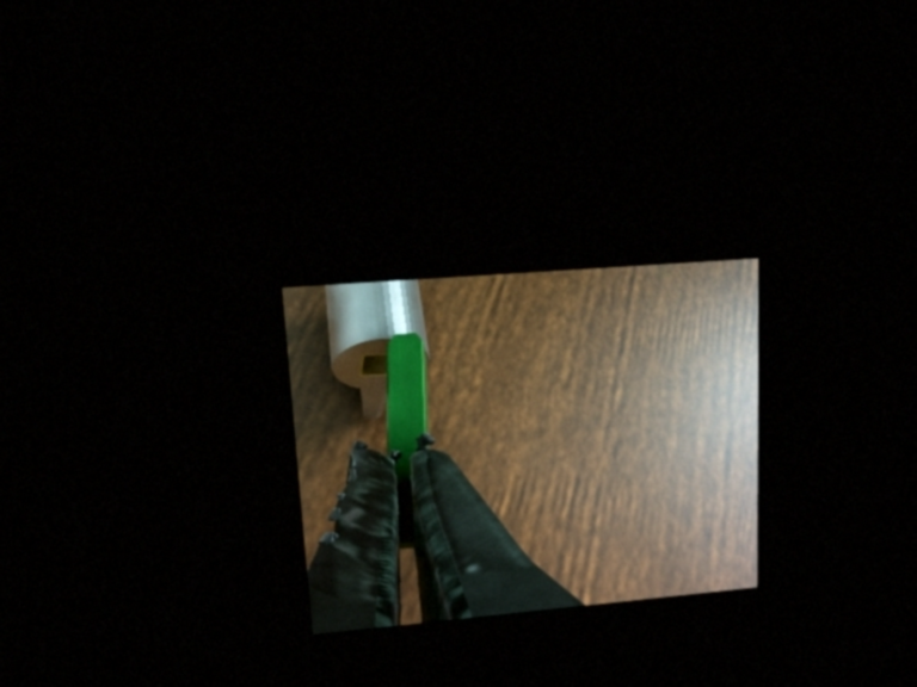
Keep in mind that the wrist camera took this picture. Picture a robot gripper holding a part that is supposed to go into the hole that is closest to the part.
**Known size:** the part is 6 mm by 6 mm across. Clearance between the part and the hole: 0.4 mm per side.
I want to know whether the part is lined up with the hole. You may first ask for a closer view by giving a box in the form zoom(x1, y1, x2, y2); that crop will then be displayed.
zoom(220, 190, 580, 550)
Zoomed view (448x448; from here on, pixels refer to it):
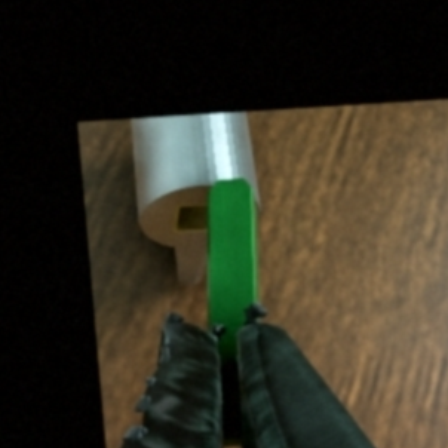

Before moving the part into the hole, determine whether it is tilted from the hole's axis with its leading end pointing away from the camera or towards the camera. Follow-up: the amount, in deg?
0°

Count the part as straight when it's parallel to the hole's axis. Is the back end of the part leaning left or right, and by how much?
Left, 6°

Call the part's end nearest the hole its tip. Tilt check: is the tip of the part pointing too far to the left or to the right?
right

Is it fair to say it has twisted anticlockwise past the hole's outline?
Yes

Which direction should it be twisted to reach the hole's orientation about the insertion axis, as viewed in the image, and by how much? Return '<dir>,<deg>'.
clockwise,14

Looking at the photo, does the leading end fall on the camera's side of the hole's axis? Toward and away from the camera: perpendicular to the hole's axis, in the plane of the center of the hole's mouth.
yes

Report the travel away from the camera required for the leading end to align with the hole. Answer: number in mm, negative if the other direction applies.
13.1

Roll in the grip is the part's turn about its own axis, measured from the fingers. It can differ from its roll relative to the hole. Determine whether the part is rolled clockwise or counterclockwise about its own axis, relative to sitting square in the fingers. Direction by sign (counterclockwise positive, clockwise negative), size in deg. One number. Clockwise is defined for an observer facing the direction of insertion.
8

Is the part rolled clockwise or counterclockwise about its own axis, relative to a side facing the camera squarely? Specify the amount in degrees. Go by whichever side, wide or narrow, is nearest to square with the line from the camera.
counterclockwise, 7°

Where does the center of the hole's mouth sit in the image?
[200, 218]

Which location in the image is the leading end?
[232, 185]

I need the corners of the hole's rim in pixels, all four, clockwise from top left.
[179, 206], [225, 205], [220, 228], [176, 230]

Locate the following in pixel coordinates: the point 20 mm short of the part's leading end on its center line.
[234, 317]

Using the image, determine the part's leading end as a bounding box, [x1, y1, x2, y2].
[211, 173, 252, 196]

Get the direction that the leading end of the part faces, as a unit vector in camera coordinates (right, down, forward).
[-0.05, -0.84, 0.53]

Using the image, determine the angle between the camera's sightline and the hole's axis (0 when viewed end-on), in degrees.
59°

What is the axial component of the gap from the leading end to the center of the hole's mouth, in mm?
3.3 mm

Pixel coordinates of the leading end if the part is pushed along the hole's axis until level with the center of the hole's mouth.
[229, 165]

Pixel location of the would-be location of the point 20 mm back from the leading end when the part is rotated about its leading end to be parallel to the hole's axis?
[250, 316]
